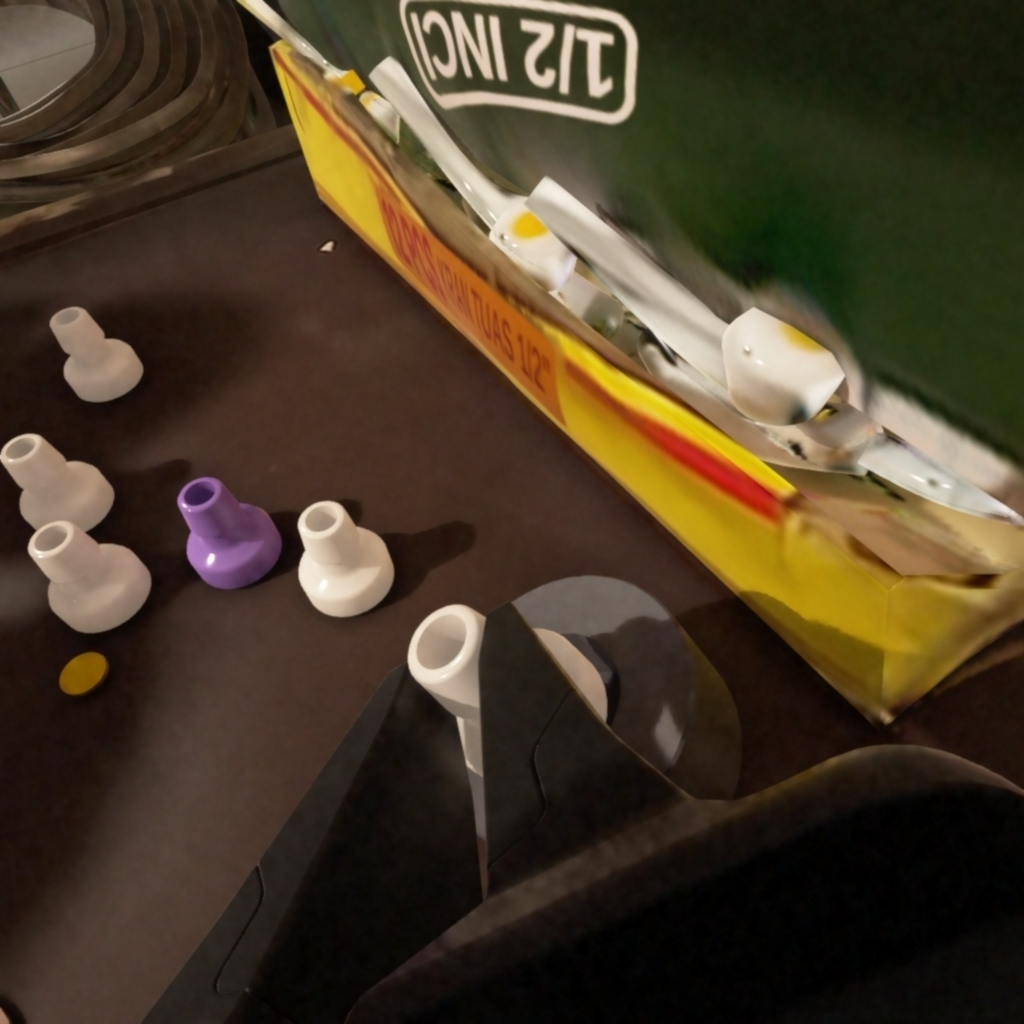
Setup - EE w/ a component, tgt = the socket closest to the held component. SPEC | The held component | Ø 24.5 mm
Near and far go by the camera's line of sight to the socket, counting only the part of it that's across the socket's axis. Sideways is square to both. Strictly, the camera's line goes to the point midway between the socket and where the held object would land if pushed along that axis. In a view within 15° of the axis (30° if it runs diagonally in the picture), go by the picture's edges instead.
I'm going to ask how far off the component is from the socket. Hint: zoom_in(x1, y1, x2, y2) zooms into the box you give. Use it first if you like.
zoom_in(400, 580, 800, 980)
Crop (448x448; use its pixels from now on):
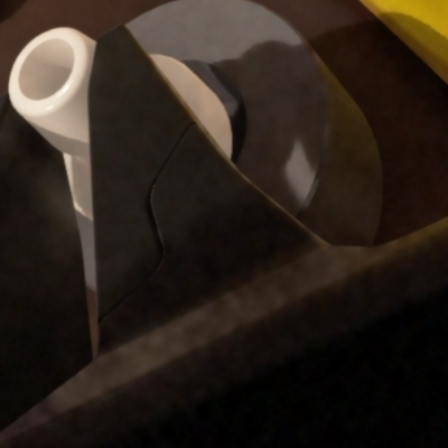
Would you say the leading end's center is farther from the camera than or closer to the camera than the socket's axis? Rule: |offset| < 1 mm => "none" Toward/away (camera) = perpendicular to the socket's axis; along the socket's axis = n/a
closer
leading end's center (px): [156, 155]
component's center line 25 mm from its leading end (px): [61, 80]
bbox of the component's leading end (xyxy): [85, 78, 234, 241]
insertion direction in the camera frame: [0.52, 0.57, 0.64]
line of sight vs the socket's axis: 38 degrees
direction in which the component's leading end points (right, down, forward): [0.51, 0.56, 0.65]
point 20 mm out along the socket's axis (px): [104, 78]
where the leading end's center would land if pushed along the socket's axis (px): [186, 178]
